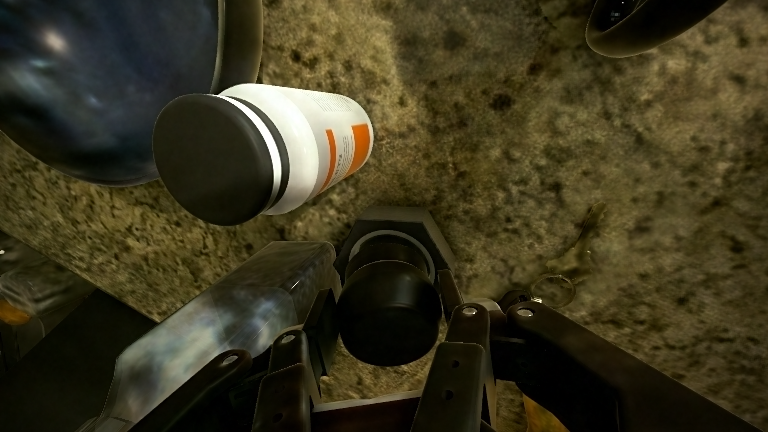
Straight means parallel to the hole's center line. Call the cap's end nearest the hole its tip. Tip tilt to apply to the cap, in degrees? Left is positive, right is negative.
-18°
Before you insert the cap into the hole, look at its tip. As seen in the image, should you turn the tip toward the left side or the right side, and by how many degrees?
The right side, 18 degrees
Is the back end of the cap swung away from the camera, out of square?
Yes
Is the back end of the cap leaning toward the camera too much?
No
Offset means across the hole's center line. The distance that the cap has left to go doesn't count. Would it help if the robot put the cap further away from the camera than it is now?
Yes
